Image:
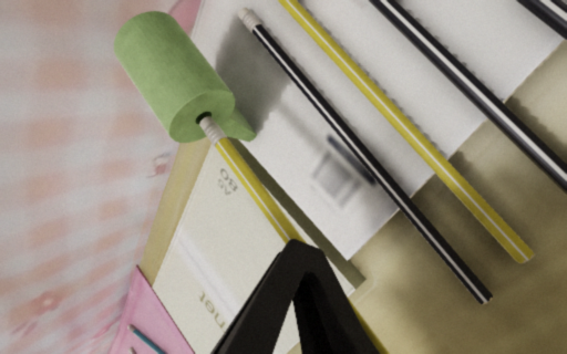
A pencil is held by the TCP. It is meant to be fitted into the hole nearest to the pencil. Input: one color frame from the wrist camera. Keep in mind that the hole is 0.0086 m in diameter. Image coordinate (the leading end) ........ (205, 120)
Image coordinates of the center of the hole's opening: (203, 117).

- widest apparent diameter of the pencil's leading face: 14 px
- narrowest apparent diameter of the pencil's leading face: 8 px
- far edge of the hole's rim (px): (206, 121)
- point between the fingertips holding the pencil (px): (299, 251)
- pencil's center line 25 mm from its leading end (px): (233, 158)
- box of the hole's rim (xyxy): [195, 111, 211, 124]
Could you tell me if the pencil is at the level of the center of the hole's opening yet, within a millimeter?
yes
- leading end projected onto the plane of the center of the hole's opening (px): (205, 120)
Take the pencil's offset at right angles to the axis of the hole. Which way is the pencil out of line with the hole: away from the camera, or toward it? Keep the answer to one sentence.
It is out of line away from the camera.
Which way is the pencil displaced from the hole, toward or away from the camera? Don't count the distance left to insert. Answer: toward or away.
away
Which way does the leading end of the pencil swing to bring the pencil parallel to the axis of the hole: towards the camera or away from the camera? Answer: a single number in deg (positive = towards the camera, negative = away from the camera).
6
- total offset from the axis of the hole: 3 mm
